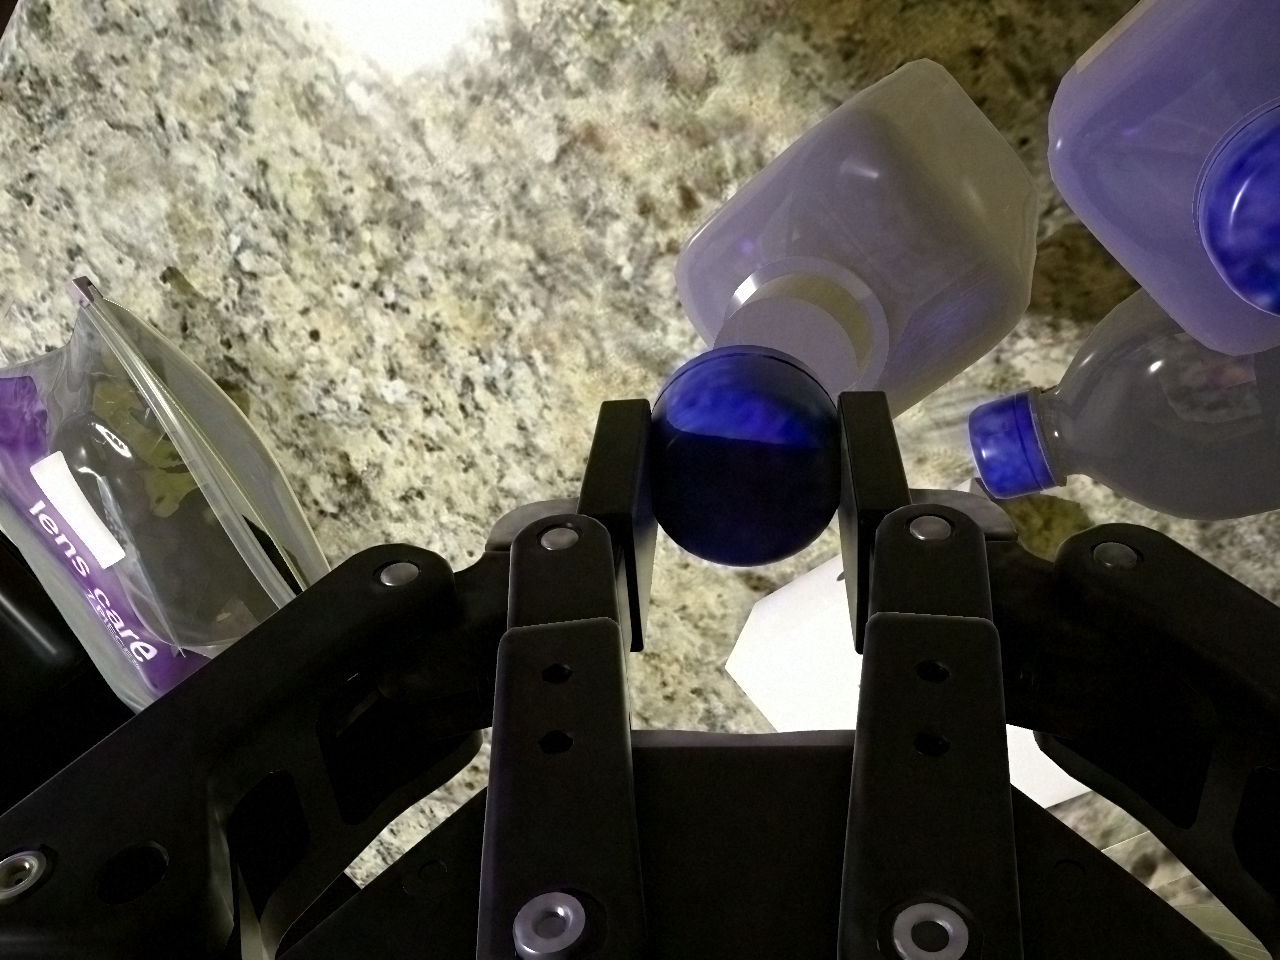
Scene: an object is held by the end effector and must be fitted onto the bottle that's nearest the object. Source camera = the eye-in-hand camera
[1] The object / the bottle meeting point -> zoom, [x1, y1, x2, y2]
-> [630, 190, 970, 530]
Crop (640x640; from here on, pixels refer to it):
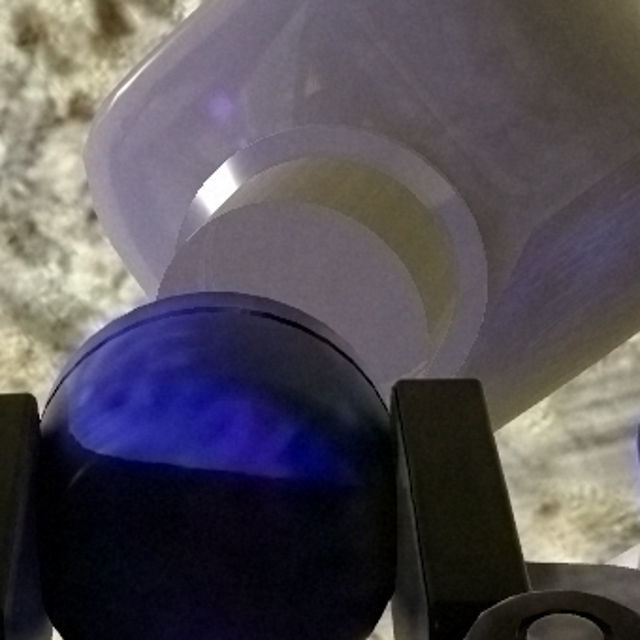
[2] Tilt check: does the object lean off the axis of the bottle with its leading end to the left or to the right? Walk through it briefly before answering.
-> Leading end at (214, 454)
10 mm back along its center line: (213, 512)
If it were straight, that would be at (183, 500)
The difference has a component of 29.6 px to the right
At about 11.95 px/mm, that's 29.6 / 11.95 = 2.5 mm
Its rear end leans asin(2.5 / 10) = 14° that way, so its leading end points to the left
Answer: left
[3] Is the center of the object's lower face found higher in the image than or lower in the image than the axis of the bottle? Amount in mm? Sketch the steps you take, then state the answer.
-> Leading end at (214, 454), bottle at (287, 337)
Gap along the axis ≈ 19.0 mm
Pushed straight on, it lands at (265, 378)
Its miss has a component of 44.3 px toward the bottom of the picture
Scale that way ≈ 10.06 px/mm
Offset = 44.3 / 10.06 = 4.4 mm
Answer: lower, 4.4 mm
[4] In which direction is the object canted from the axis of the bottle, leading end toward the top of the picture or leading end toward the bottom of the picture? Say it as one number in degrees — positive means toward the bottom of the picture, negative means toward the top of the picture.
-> -5
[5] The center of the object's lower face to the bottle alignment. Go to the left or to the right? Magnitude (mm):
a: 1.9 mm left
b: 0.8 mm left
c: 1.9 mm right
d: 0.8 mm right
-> c
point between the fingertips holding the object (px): (211, 490)
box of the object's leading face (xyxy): [36, 290, 394, 604]
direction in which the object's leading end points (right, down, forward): [0.09, -0.51, 0.86]
